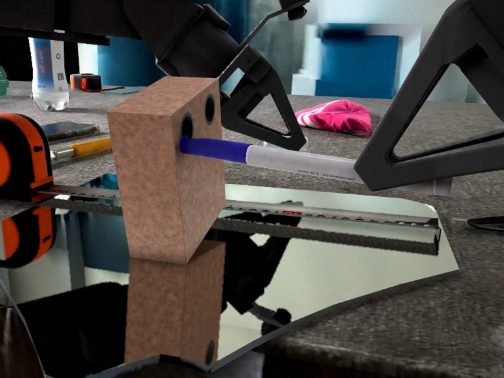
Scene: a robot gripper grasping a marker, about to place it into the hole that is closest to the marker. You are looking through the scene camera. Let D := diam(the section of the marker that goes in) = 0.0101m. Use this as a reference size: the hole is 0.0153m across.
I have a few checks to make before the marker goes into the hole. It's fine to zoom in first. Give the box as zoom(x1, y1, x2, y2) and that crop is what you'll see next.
zoom(150, 90, 250, 190)
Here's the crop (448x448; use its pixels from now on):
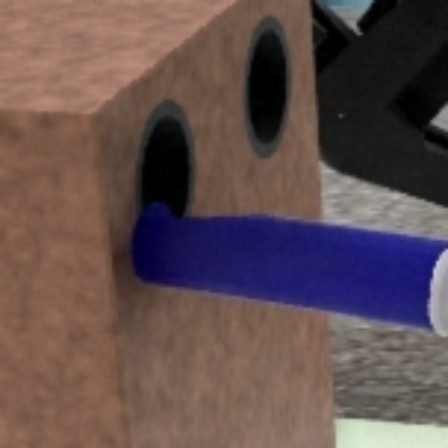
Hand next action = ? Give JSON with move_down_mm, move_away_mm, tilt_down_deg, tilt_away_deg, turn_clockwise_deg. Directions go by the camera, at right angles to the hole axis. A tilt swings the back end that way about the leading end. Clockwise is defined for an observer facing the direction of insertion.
{"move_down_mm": -7.5, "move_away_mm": 5.1, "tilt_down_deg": -4, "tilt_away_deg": 8, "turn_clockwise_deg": 0}
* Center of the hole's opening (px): [166, 179]
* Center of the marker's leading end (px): [153, 241]
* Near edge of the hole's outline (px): [141, 176]
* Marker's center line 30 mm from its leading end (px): [382, 275]
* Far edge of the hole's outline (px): [190, 181]
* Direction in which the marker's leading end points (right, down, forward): [-0.91, -0.16, 0.37]
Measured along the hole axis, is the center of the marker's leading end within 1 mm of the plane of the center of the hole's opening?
Yes
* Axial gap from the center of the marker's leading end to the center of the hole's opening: 0.9 mm
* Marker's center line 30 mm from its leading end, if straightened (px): [397, 259]
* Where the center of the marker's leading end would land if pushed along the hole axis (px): [146, 240]
